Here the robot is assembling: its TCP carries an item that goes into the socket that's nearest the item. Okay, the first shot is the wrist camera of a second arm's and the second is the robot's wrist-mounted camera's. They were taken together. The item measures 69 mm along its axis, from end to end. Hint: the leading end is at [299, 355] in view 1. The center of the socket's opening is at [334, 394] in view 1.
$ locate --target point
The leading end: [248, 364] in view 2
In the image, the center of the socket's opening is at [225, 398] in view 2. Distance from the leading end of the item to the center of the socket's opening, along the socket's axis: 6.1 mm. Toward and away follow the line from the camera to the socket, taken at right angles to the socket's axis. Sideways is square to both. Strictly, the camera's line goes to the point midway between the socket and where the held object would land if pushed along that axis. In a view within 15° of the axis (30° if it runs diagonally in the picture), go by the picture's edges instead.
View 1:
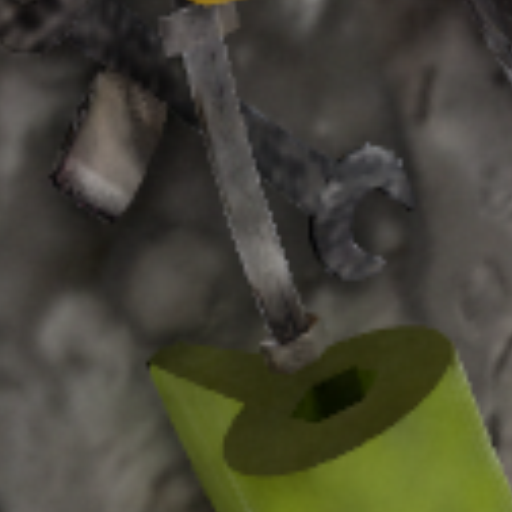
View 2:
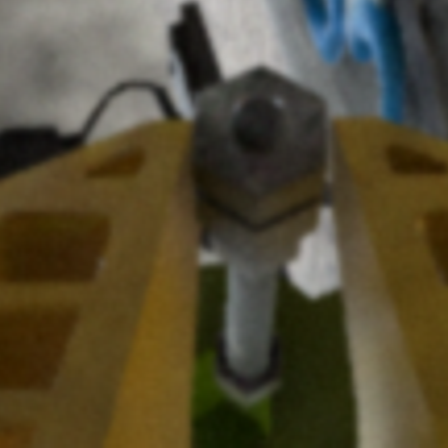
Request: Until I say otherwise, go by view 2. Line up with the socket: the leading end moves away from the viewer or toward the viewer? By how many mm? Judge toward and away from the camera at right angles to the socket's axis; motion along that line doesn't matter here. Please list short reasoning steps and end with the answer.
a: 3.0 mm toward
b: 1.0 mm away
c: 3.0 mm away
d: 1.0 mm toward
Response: View 2: leading end at [248, 364], socket at [225, 398]
View 1: leading end at [299, 355], socket at [334, 394]
Let g be the gap along the axis, d the offset away from view 2's camera, and s the offset to the right in view 2
s ≈ 3.3 mm
In view 2 it looks 4.3 mm out along the axis: 0.25 g + 0.97 d - 0.04 s = 4.3
In view 1 it looks 6.9 mm out along the axis: 0.93 g + 0.01 d + 0.36 s = 6.9
Solving: g = 6.1 mm, d = 3.0 mm
So: a
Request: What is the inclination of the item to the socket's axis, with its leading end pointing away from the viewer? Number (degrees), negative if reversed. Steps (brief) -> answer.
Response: Leading end at [248, 364]
50 mm back along its center line: [255, 207]
If it were straight, that would be at [255, 217]
The difference has a component of 10.0 px away from the viewer
At about 8.89 px/mm, that's 10.0 / 8.89 = 1.1 mm
Its back end leans asin(1.1 / 50) = 1° that way, so its leading end points toward the viewer
So: -1
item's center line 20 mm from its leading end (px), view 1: [250, 222]
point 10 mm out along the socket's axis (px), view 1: [309, 329]
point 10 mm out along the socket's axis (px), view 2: [225, 377]
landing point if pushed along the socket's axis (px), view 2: [247, 377]
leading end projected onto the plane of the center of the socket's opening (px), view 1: [315, 394]
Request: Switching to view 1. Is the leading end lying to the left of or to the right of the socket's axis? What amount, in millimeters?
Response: left, 2.9 mm
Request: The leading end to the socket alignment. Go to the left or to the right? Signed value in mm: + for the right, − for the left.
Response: 2.9
